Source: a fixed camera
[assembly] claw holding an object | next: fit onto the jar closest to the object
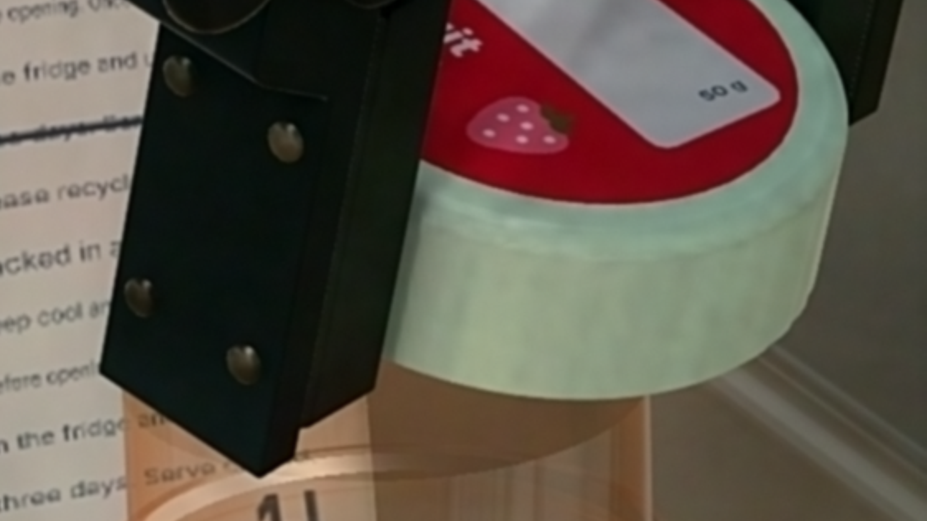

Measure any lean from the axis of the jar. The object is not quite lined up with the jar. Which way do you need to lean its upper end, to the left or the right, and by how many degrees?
To the left, 11.5°

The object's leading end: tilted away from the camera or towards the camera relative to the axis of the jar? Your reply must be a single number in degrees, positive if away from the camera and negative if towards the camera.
15.1

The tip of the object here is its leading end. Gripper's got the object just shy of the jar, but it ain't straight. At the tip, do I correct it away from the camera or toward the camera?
Toward

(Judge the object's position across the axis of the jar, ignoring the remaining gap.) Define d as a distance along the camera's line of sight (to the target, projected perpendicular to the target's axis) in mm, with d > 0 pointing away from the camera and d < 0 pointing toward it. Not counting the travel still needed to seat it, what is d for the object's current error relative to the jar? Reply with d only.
11.2

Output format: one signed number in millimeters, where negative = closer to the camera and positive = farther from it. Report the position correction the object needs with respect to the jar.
-11.2
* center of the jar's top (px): (384, 377)
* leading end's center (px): (514, 213)
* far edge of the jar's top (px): (383, 279)
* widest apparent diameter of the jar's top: 527 px
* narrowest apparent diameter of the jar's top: 199 px
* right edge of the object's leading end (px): (815, 250)
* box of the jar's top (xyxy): [120, 279, 646, 479]
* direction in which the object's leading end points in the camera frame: [-0.13, 0.80, 0.59]
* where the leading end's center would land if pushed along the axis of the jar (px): (518, 325)
